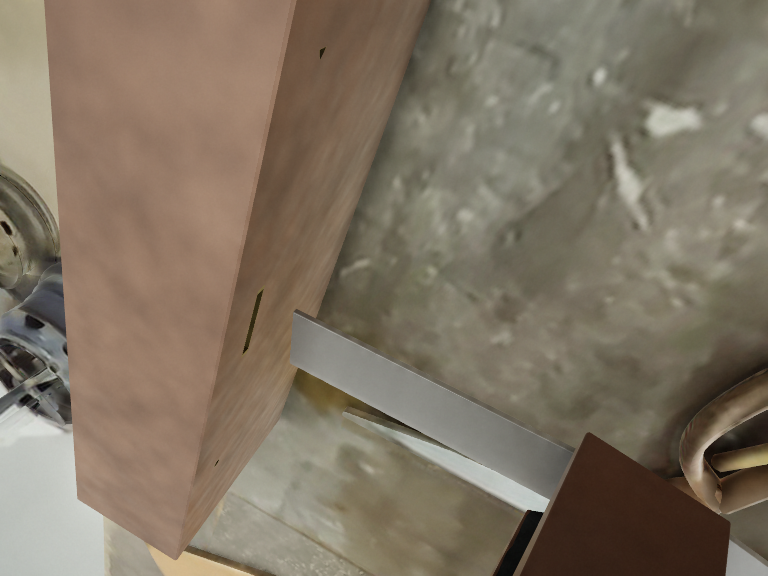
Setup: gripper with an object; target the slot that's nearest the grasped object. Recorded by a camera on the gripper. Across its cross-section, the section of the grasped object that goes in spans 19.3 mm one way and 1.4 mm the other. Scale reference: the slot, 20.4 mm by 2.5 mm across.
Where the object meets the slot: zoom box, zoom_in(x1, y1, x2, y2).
zoom_in(230, 140, 640, 550)
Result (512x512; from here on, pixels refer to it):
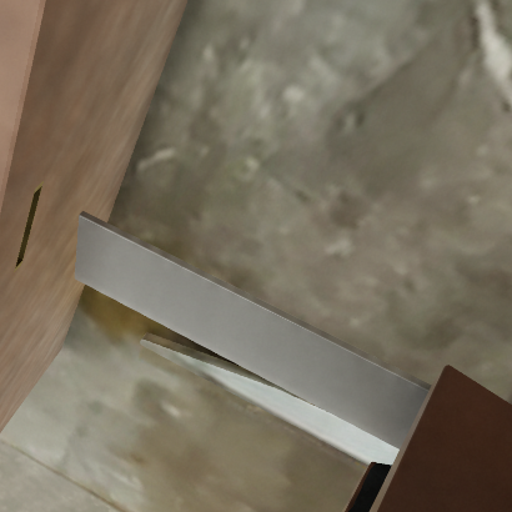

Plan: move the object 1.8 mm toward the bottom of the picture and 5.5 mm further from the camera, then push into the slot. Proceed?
Not yet. That move goes the wrong way. Tilt the object's tail end 7 degrees further from the camera, pivoting on its leading end. Turn it 6 degrees clockwise, as seen from its tail end. Move the object 1.8 mm toward the bottom of the picture and 5.5 mm nearer to the camera. Then guide it straight in.

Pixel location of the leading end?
(77, 245)

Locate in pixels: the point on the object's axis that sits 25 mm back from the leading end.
(195, 307)

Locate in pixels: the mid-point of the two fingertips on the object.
(476, 478)

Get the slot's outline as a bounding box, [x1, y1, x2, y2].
[15, 185, 42, 268]

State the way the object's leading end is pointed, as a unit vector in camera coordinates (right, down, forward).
[-0.88, -0.43, 0.20]

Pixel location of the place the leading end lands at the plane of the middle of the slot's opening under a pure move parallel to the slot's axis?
(39, 223)

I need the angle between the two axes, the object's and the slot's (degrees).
7
